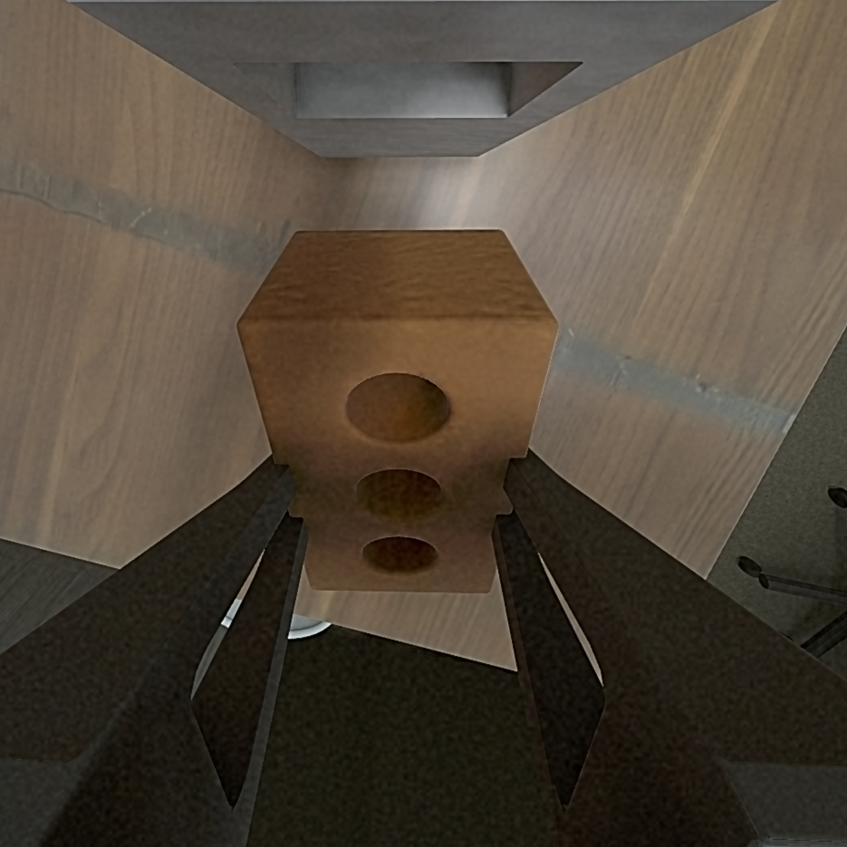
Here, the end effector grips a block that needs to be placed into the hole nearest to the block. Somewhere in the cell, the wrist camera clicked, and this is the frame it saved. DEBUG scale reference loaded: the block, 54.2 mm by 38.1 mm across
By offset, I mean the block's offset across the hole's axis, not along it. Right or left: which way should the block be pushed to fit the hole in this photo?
It should be pushed to the right.
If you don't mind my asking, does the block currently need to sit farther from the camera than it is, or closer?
farther
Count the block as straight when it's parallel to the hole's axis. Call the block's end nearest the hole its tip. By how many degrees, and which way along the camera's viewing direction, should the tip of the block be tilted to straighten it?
19° away from the camera
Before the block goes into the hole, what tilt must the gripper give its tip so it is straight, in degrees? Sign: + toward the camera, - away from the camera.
-19°
